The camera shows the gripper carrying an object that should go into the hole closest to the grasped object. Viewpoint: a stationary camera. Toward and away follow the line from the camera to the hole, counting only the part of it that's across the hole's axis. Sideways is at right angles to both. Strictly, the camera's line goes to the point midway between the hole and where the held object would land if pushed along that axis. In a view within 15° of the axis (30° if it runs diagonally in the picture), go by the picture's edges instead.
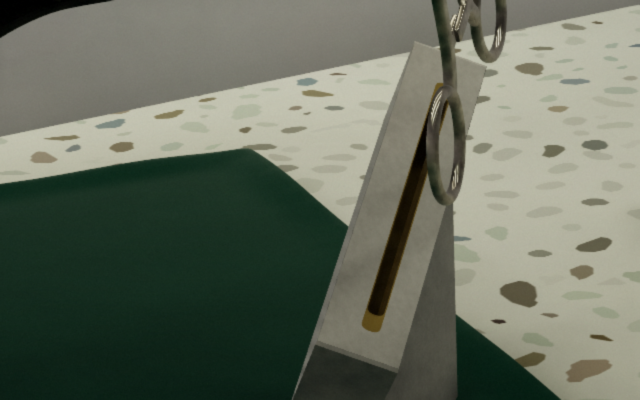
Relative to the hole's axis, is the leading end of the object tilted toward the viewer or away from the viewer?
toward

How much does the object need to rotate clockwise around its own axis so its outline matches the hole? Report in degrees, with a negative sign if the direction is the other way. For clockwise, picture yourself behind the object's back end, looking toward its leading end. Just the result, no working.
0

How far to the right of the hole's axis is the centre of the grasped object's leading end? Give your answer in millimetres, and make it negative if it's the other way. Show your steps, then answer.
Leading end at [478, 117], hole at [409, 200]
Gap along the axis ≈ 43.6 mm
Pushed straight in, it lands at [434, 209]
Its miss has a component of 26.6 px to the right
Scale that way ≈ 3.7 px/mm
Offset = 26.6 / 3.7 = 7.2 mm
Final answer: 7.2

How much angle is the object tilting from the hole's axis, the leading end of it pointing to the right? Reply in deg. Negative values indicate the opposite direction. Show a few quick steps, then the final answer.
Leading end at [478, 117]
30 mm back along its center line: [456, 26]
If it were straight, that would be at [512, 44]
The difference has a component of 58.4 px to the left
At about 4.25 px/mm, that's 58.4 / 4.25 = 13.7 mm
Its back end leans asin(13.7 / 30) = 27° that way, so its leading end points to the right
Final answer: 27
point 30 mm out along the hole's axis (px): [436, 139]
